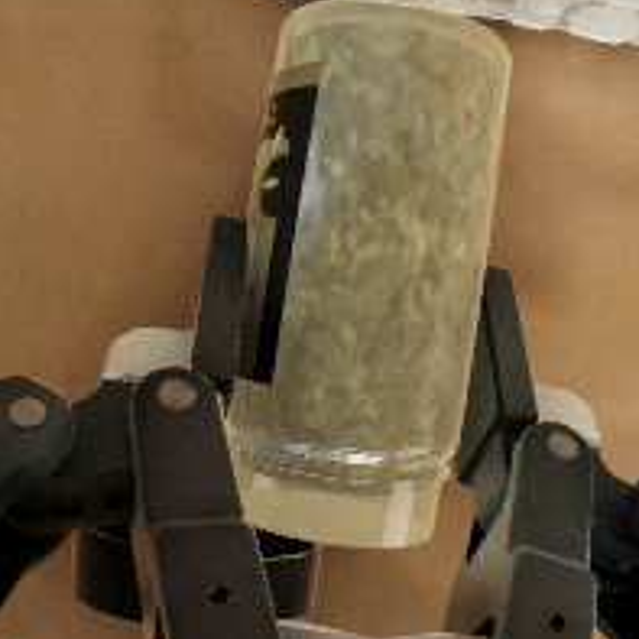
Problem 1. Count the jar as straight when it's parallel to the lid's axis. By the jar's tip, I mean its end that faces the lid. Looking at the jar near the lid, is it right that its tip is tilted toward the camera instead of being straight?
No

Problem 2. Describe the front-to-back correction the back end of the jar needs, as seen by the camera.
Leaning away from the camera

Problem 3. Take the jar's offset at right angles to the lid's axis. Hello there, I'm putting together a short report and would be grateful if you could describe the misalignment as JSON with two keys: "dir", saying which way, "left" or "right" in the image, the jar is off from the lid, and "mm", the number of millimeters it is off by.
{"dir": "right", "mm": 22.1}
